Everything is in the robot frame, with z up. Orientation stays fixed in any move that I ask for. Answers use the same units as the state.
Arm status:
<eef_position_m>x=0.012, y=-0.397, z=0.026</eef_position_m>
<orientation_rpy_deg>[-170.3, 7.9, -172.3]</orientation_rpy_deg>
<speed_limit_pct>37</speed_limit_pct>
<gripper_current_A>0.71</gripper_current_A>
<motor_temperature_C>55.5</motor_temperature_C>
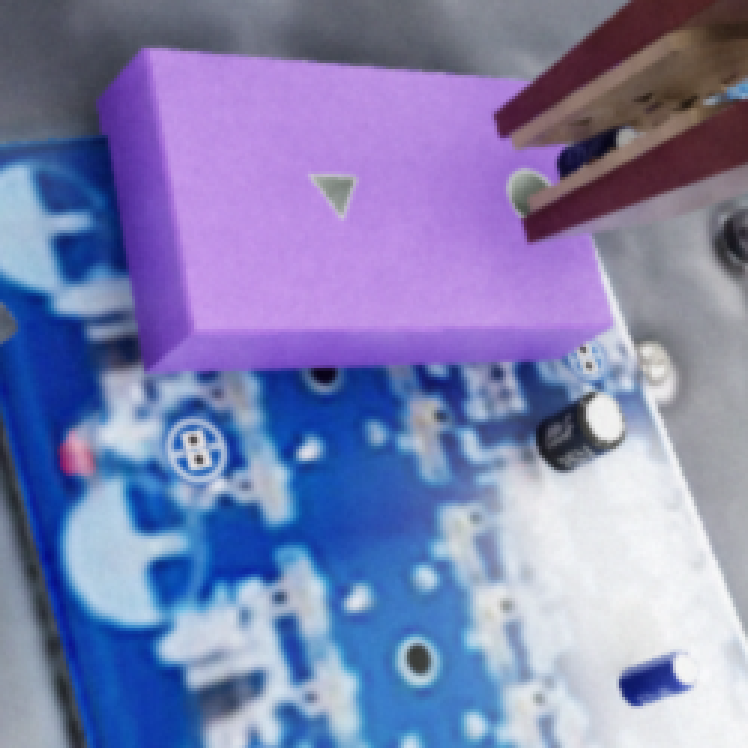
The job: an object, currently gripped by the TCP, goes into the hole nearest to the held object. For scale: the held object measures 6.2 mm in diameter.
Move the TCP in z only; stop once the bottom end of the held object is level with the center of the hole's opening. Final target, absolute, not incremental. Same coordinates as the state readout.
x=0.012, y=-0.397, z=0.017
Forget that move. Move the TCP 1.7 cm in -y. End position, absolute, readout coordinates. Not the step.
x=0.012, y=-0.414, z=0.026
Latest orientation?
[-170.3, 7.9, -172.3]
